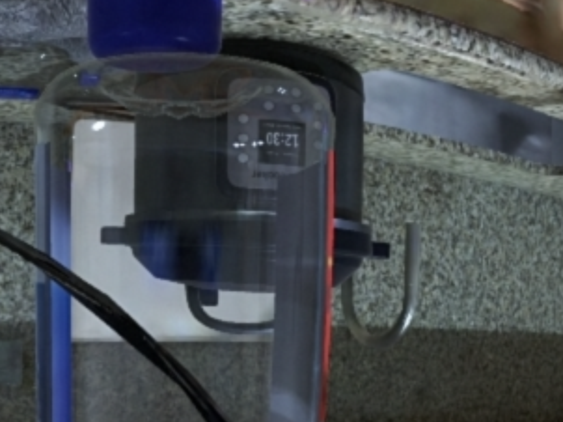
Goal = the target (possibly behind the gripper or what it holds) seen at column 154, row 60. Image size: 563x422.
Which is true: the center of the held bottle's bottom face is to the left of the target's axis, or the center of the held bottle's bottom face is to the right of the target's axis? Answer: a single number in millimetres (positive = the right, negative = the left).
5.8

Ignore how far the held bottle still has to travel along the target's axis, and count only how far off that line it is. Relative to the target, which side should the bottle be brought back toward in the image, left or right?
Left

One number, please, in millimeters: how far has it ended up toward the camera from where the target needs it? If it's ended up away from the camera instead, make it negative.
+5.9 mm

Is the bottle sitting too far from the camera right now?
No

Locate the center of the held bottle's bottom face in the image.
(180, 80)

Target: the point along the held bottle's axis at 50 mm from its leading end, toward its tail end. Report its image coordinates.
(179, 303)

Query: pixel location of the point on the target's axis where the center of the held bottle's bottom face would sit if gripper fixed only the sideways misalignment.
(154, 86)

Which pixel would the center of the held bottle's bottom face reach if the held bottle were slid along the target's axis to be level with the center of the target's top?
(180, 54)
